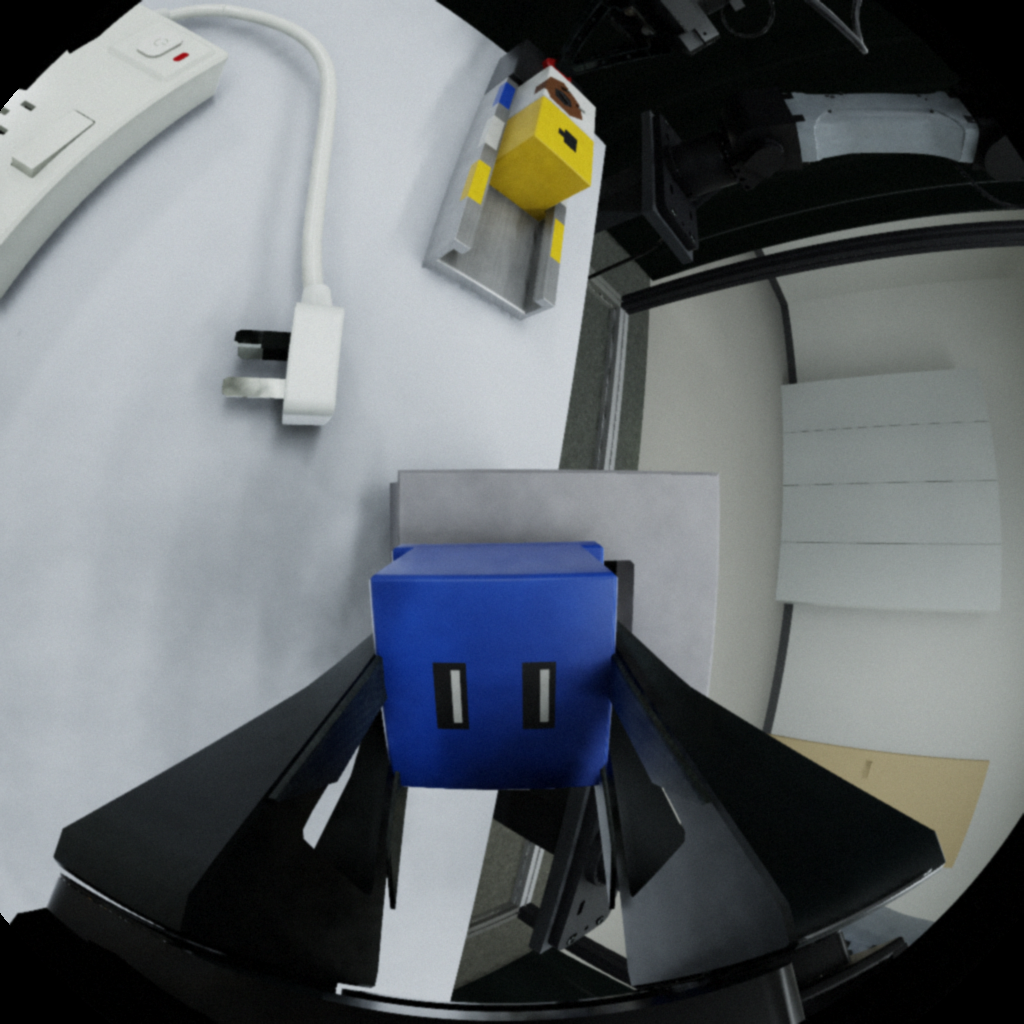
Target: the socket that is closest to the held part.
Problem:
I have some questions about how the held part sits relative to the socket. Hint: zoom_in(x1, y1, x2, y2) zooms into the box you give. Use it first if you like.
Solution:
zoom_in(260, 390, 790, 920)
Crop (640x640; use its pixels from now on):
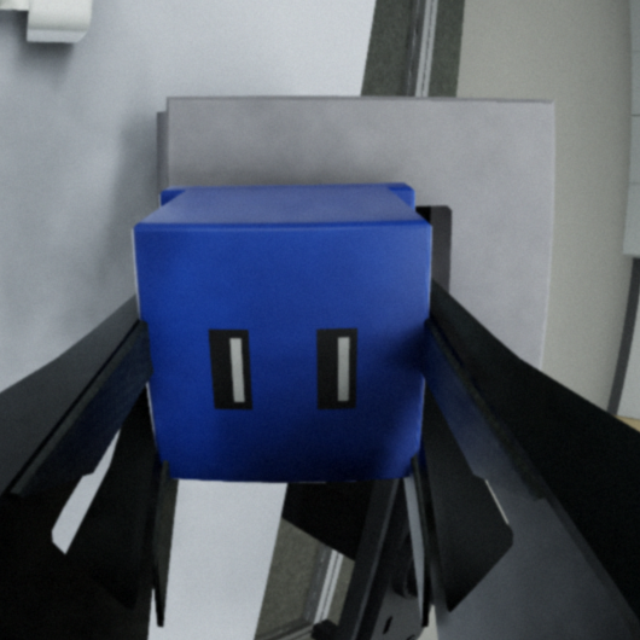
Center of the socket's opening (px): [333, 307]
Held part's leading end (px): [289, 283]
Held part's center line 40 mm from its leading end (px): [284, 360]
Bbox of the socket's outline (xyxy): [212, 205, 452, 397]
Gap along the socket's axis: 2.5 mm
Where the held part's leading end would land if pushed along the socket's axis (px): [289, 281]
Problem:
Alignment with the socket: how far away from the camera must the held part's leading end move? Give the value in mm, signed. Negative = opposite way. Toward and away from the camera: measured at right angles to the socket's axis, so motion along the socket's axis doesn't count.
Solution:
7.5
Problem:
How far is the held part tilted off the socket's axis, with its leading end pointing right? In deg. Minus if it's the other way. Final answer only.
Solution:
0.5
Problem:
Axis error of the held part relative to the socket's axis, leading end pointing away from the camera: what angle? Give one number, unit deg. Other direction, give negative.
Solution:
-3.4
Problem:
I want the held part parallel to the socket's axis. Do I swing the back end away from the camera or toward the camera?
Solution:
Toward
